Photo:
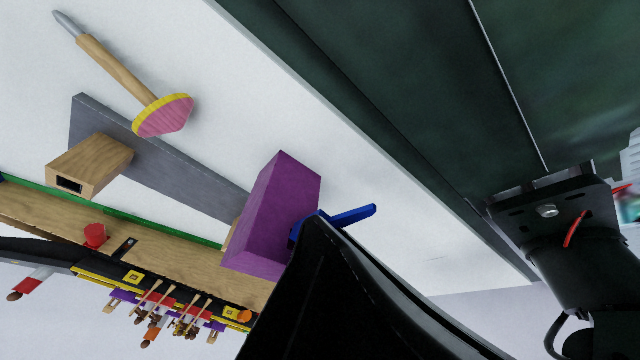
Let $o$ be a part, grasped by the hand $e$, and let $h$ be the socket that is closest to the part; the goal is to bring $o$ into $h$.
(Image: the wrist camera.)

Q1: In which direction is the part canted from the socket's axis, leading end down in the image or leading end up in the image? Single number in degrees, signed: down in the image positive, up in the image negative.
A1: -1

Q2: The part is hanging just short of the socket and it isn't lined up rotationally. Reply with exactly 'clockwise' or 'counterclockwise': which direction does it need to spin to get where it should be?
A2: counterclockwise

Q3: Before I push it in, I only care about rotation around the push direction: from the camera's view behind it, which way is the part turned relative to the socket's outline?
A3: Clockwise

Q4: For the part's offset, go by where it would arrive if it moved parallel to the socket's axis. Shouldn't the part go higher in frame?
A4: No

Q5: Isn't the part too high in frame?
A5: Yes

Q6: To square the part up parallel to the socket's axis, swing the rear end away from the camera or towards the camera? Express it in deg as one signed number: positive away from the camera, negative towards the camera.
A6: 0

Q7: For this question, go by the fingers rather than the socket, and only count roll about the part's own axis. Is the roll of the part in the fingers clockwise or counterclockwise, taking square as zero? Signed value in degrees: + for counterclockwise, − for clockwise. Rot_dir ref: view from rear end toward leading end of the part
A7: -11
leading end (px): [299, 235]
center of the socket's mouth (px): [298, 242]
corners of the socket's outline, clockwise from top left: [290, 227], [309, 236], [306, 256], [286, 248]
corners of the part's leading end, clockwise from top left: [294, 222], [309, 233], [304, 248], [288, 237]
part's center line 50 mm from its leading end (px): [357, 208]
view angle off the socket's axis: 39°
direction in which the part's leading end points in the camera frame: [-0.65, 0.46, 0.61]
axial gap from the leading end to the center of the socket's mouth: 4 mm
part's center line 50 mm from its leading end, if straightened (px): [356, 206]
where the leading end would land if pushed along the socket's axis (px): [296, 237]
